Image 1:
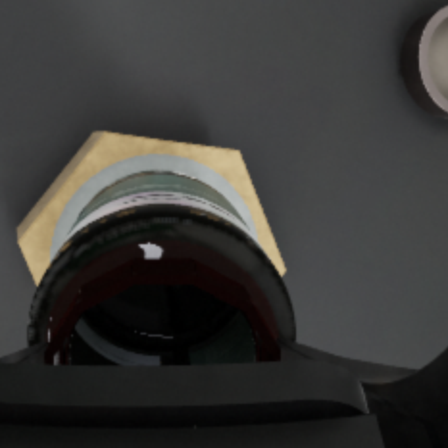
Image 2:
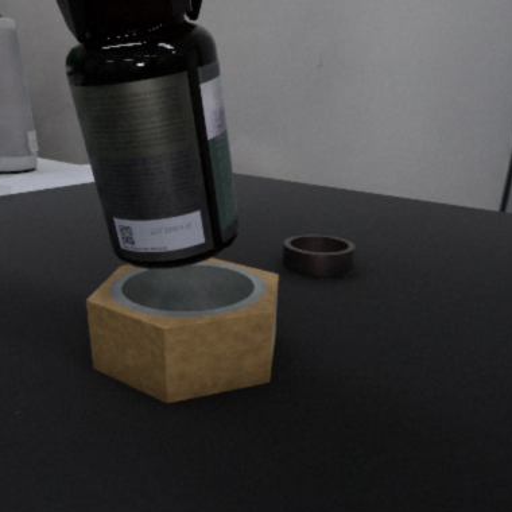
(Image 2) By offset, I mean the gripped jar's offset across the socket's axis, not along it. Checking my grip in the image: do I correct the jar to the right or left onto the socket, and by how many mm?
Right, 5 mm
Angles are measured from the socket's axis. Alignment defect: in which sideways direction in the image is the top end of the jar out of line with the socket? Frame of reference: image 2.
Left
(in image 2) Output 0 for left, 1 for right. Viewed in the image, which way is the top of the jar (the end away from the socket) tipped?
0
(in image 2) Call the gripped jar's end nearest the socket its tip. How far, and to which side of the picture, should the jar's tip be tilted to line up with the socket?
9° to the left
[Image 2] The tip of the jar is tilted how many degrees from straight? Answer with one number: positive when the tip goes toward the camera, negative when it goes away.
-8°
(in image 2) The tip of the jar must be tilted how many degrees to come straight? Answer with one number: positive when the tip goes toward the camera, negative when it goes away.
+8°
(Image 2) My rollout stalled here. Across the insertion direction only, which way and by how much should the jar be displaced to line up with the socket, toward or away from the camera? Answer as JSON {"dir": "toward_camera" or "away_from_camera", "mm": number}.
{"dir": "toward_camera", "mm": 2}
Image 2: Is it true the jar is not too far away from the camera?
No
